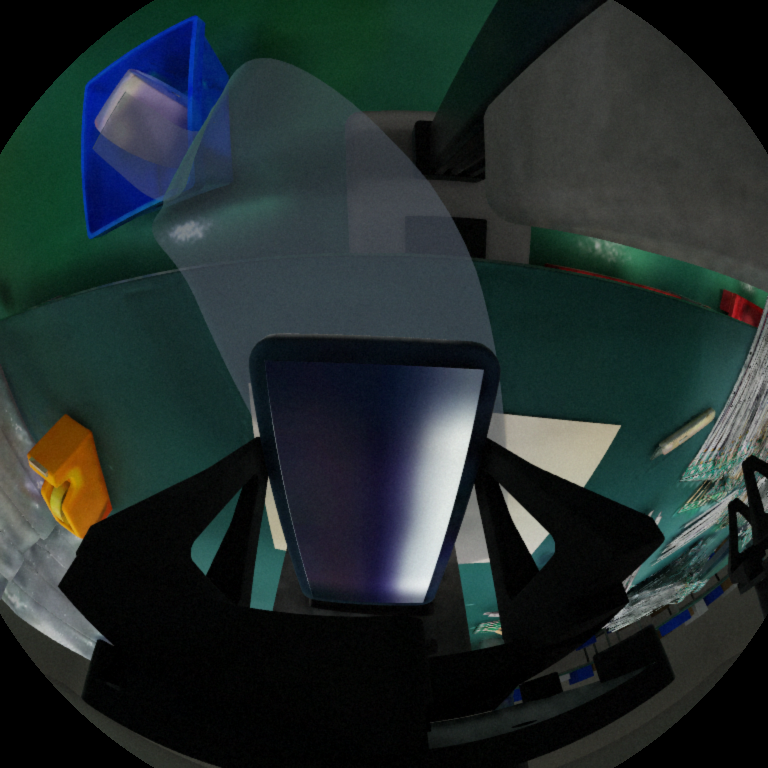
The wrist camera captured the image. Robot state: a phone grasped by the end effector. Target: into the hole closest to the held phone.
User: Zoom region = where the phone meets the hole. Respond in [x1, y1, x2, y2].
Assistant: [140, 280, 570, 710]
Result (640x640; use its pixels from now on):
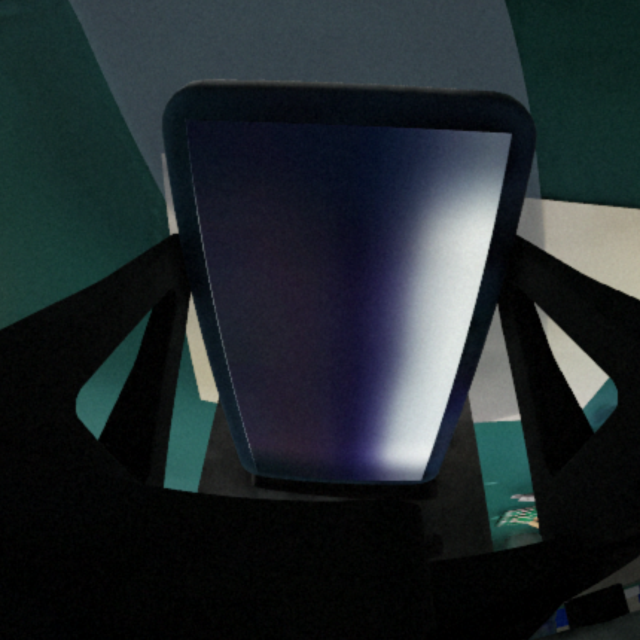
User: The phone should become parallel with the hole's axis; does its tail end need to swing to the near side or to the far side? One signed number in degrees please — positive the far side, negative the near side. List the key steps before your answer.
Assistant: Leading end at (339, 476)
50 mm back along its center line: (340, 420)
If it were straight, that would be at (358, 428)
The difference has a component of 2.2 px to the far side
At about 2.39 px/mm, that's 2.2 / 2.39 = 0.9 mm
Its tail end leans asin(0.9 / 50) = 1° that way, so its leading end points to the near side
Answer: -1
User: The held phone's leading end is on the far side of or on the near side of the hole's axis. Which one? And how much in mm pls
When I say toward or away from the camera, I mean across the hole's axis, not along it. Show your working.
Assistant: Leading end at (339, 476), hole at (347, 486)
Gap along the axis ≈ 12.1 mm
Pushed straight in, it lands at (335, 485)
Its miss has a component of 3.3 px to the near side
Scale that way ≈ 1.91 px/mm
Offset = 3.3 / 1.91 = 1.7 mm
Answer: 1.7 mm to the near side
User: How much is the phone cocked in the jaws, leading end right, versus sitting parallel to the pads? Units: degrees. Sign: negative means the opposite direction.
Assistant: -1
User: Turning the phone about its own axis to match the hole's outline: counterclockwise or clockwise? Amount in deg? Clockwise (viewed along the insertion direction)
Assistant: 1 degree counterclockwise
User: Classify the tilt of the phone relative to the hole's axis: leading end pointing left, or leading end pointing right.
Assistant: right
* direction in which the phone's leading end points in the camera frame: [-0.04, 0.91, 0.42]
